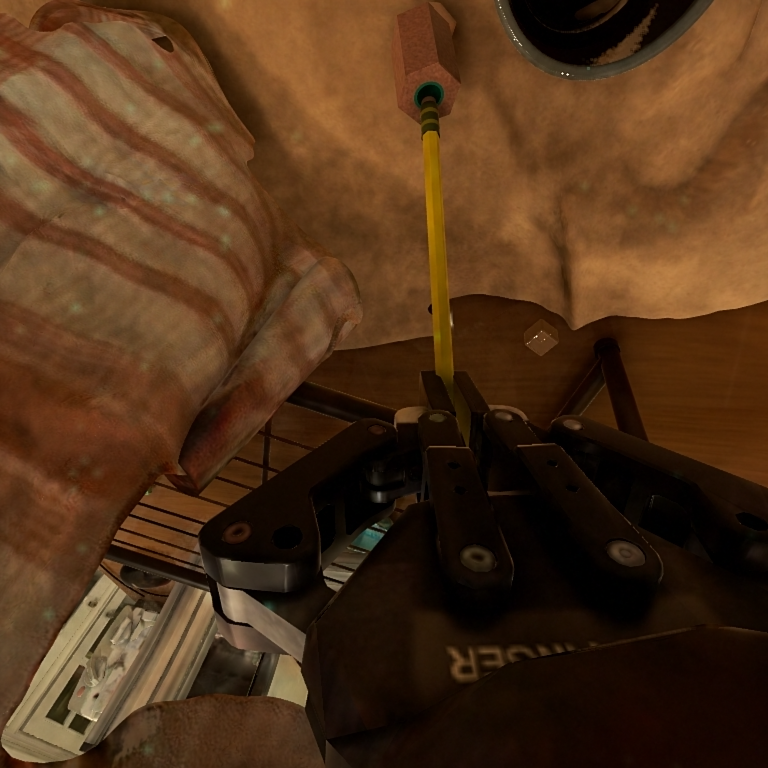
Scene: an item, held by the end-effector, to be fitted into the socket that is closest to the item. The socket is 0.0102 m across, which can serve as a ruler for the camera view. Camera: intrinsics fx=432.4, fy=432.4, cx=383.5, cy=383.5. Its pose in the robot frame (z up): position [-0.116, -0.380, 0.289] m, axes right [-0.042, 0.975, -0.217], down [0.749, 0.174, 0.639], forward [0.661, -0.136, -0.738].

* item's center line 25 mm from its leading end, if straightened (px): x=435, y=144
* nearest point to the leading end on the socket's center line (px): x=429, y=97
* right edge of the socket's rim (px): x=441, y=92
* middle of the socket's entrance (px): x=429, y=96
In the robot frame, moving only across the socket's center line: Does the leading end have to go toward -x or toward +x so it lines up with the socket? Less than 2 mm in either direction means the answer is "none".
none
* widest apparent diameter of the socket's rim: 26 px
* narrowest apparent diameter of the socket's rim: 22 px
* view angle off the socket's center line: 38°
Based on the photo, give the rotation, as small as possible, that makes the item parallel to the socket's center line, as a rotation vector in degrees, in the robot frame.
[-2, -9, 4]
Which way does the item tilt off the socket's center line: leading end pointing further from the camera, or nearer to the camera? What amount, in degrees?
nearer, 8°
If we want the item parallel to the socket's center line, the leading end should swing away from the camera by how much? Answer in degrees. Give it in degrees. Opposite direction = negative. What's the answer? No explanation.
8
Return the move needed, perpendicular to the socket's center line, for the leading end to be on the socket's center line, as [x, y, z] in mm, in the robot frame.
[-1.4, 0.2, 0.7]
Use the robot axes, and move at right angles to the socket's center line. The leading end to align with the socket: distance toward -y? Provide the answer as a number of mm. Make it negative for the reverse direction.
-0.2
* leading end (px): x=428, y=100
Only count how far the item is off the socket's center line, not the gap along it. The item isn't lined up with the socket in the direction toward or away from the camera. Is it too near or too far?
Too far
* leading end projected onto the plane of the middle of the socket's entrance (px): x=428, y=100
